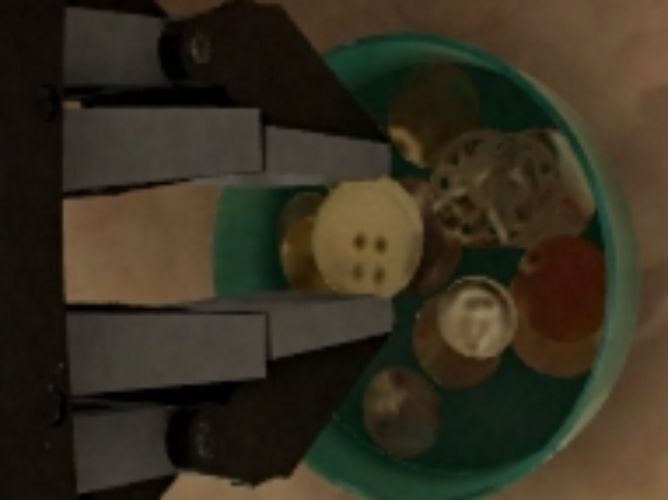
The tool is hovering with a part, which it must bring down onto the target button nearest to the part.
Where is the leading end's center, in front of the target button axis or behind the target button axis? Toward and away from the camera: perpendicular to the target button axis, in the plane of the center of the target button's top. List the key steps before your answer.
Leading end at x=371, y=238, target button at x=407, y=236
Gap along the axis ≈ 27.0 mm
Pushed straight on, it lands at x=448, y=234
Its miss has a component of 41.6 px toward the viewer
Scale that way ≈ 4.59 px/mm
Offset = 41.6 / 4.59 = 9.1 mm
Final answer: In front
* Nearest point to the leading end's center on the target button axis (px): x=326, y=242
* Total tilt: 12°
